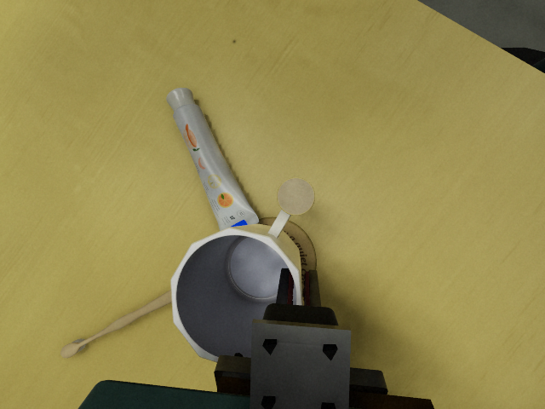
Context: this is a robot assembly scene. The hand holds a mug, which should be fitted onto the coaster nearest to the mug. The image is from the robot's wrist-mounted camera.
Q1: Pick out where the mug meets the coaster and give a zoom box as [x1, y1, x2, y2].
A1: [200, 180, 360, 340]
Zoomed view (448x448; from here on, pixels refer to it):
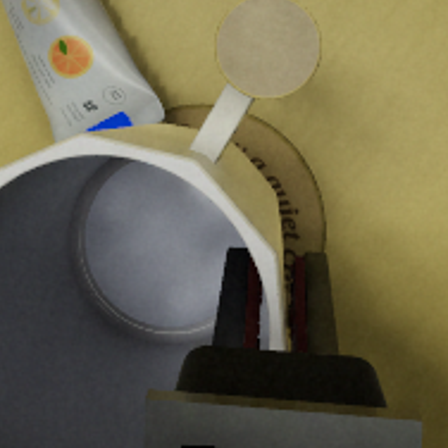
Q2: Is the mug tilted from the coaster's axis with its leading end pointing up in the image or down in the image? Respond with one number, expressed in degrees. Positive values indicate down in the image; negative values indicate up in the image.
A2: 1
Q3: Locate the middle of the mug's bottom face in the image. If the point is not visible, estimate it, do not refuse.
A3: (170, 236)
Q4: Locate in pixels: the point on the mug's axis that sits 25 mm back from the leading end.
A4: (159, 250)
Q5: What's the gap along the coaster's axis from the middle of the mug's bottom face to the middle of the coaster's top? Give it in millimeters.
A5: Can't tell exactly from nearly end-on: probably 9 to 39 mm. A side view would settle it.
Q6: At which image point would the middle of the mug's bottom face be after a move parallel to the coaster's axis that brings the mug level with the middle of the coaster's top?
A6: (181, 224)
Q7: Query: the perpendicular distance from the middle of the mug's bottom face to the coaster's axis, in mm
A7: 8.4
